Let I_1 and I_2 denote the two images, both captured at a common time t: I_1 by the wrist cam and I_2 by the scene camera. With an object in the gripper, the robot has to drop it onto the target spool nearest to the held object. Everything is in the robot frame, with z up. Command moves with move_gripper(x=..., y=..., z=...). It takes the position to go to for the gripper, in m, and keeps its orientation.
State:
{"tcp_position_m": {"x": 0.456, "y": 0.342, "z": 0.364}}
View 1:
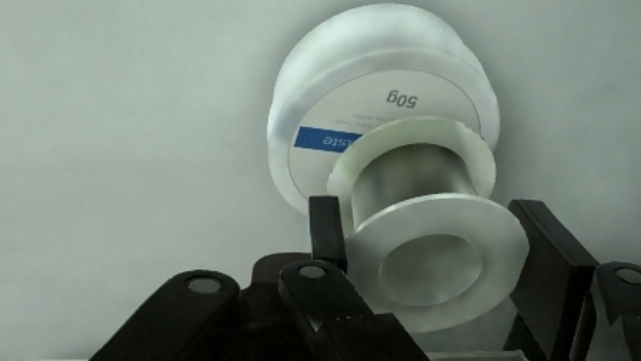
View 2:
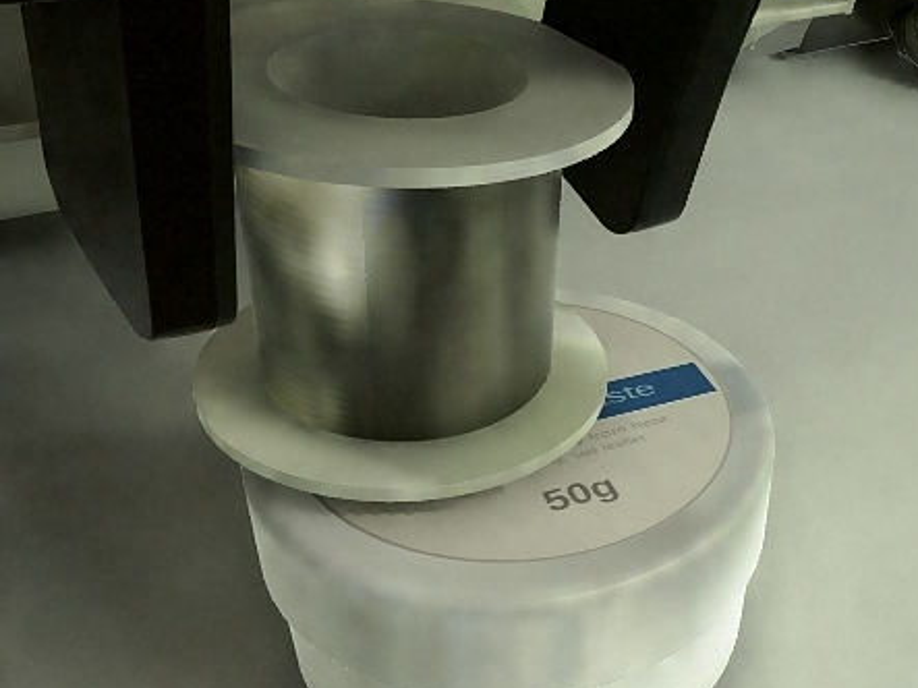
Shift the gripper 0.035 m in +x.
move_gripper(x=0.491, y=0.342, z=0.364)

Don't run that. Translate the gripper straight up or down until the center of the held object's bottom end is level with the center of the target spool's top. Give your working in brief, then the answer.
Now at {"x": 0.456, "y": 0.342, "z": 0.364}
Move by {"x": 0.000, "y": 0.000, "z": -0.002}
x: 0.456 + 0.000 = 0.456
y: 0.342 + 0.000 = 0.342
z: 0.364 - 0.002 = 0.362
Final answer: move_gripper(x=0.456, y=0.342, z=0.362)
